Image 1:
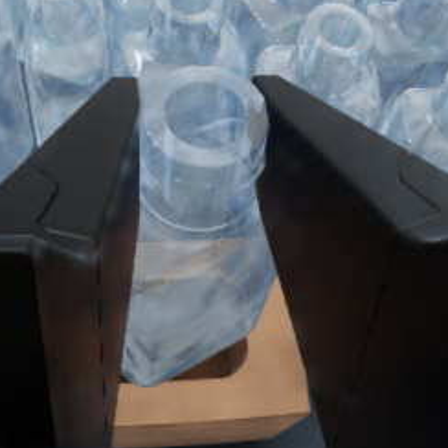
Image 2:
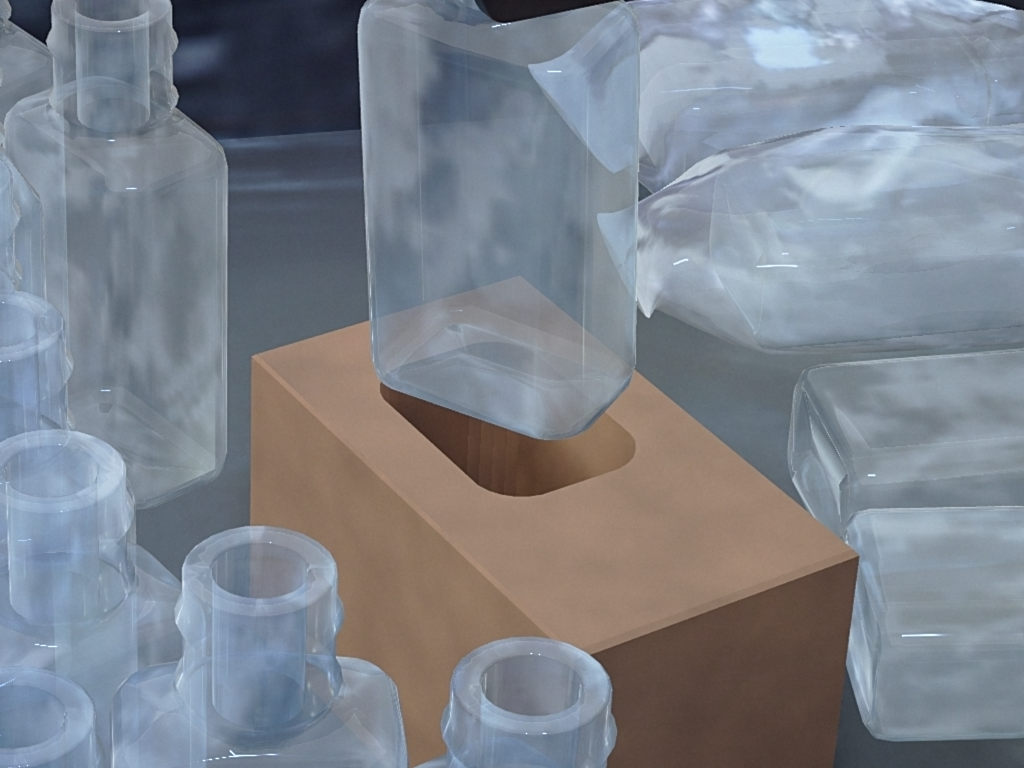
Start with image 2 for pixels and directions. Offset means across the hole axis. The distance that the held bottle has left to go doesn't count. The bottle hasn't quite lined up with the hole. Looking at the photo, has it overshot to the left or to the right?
It has overshot to the left.

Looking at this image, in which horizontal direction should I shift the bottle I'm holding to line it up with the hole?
To the right.

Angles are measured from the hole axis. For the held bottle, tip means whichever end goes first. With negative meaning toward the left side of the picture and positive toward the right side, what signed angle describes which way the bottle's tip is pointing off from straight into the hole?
+3°

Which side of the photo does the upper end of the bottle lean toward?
The left.

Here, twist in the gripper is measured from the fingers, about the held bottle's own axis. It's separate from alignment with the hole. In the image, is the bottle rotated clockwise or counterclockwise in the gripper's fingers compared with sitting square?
counterclockwise

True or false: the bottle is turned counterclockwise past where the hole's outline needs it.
True

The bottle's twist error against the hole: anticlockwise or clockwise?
The twist error is anticlockwise.

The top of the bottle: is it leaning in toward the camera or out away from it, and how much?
In toward the camera, 4 degrees

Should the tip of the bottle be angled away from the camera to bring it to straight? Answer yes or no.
no

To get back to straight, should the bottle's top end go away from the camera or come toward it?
Away

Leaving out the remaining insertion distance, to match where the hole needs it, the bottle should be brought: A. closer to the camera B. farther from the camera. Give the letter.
A
